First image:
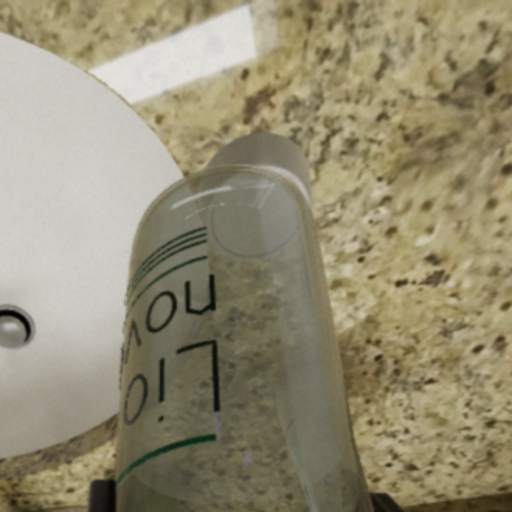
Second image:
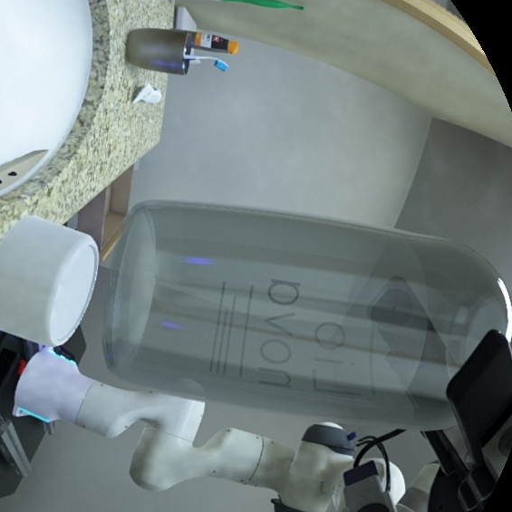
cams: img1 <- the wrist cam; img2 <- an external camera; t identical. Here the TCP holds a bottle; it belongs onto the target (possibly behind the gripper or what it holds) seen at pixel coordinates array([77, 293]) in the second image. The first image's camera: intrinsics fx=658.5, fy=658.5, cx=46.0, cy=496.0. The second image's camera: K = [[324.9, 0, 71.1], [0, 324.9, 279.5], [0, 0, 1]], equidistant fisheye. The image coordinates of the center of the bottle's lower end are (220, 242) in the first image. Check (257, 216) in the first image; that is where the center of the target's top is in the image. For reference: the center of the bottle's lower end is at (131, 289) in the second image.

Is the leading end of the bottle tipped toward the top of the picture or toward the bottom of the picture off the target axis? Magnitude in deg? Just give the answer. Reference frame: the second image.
9° down
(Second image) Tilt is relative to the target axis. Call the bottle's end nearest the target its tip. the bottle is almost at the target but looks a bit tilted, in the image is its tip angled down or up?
its tip is angled down.
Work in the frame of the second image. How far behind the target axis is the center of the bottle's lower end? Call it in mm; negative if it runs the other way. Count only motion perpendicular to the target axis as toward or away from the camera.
10.2
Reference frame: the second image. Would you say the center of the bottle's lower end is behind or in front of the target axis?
behind
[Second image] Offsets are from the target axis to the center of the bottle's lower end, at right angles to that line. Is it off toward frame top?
Yes
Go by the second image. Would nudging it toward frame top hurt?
Yes
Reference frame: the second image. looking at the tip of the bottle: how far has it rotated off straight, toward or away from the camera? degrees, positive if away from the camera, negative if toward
+5°
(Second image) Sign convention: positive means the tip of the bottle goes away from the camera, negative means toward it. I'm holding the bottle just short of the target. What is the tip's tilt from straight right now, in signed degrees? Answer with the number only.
5
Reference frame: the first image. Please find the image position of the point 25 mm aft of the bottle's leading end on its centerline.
(223, 298)
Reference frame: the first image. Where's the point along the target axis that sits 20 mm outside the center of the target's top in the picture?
(261, 248)
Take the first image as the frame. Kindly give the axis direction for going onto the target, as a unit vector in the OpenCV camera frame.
[0.13, -0.76, 0.64]
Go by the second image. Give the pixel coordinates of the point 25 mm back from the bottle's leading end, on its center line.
(212, 302)
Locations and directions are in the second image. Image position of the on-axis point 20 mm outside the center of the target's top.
(143, 316)
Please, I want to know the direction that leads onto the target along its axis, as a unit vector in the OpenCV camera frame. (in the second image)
[-0.90, -0.30, 0.33]
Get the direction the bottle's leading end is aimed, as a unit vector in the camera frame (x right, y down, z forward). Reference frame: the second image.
[-0.90, -0.13, 0.41]
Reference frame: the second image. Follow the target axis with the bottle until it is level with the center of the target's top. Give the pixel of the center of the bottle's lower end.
(92, 277)
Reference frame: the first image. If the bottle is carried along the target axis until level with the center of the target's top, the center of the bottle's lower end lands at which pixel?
(219, 222)
